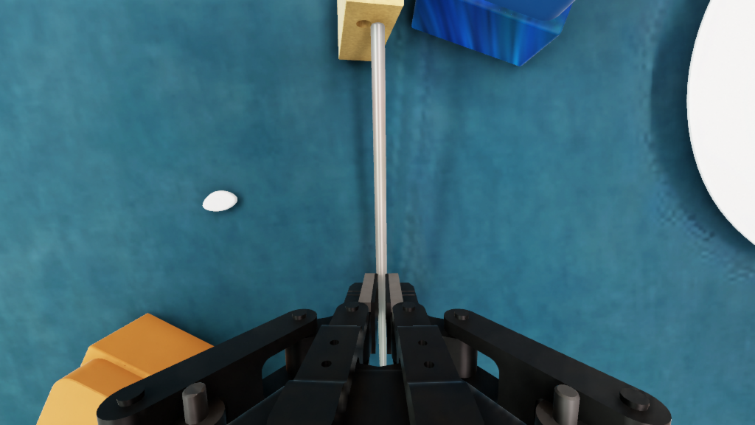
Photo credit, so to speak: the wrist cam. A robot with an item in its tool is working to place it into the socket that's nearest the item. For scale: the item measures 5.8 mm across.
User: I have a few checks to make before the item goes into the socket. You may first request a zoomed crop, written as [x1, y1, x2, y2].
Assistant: [340, 0, 450, 110]
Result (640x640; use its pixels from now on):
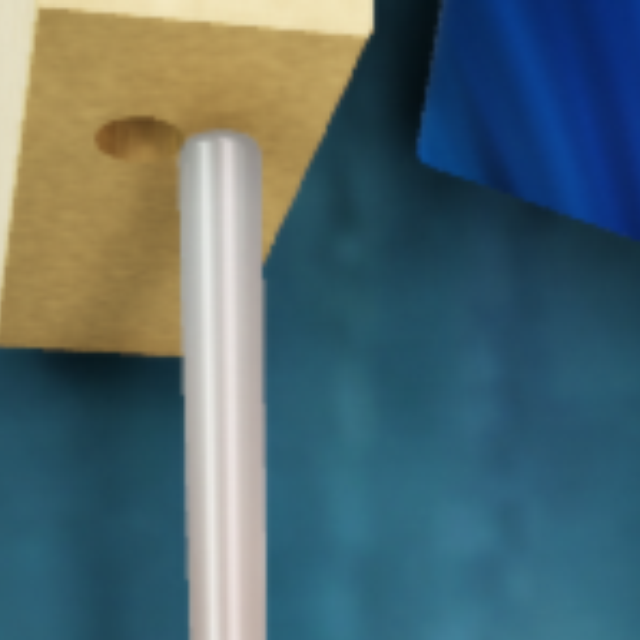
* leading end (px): [219, 140]
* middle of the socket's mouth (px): [139, 140]
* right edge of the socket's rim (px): [185, 140]
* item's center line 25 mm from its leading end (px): [225, 518]
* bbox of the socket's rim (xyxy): [94, 116, 185, 162]
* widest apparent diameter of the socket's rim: 91 px
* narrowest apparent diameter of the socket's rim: 46 px
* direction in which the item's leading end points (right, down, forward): [-0.02, -0.97, -0.25]
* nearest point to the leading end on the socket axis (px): [140, 169]
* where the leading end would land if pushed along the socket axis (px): [219, 109]

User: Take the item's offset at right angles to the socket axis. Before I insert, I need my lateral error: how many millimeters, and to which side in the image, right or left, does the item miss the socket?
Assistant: 5.8 mm, right

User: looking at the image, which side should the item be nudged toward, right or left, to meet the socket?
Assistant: left

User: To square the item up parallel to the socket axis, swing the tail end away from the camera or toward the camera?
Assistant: toward

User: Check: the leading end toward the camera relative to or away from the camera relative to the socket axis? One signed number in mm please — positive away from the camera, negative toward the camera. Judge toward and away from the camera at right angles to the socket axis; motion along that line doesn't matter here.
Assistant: -4.2

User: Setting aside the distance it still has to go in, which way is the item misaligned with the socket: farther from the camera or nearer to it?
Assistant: Nearer
